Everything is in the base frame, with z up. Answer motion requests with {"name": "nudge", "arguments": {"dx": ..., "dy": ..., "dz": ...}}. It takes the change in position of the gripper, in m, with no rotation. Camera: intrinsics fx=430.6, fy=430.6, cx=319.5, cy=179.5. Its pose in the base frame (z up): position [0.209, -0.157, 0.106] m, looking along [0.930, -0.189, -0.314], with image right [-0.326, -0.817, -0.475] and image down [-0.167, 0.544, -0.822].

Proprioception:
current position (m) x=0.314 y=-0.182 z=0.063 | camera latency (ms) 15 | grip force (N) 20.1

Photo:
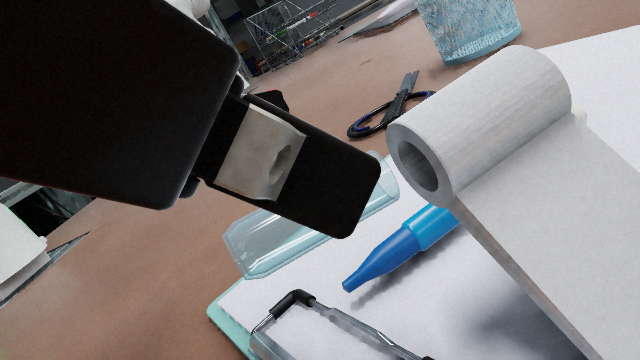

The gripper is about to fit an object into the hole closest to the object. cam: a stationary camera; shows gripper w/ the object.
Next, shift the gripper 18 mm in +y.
{"name": "nudge", "arguments": {"dx": 0.000, "dy": 0.018, "dz": 0.000}}
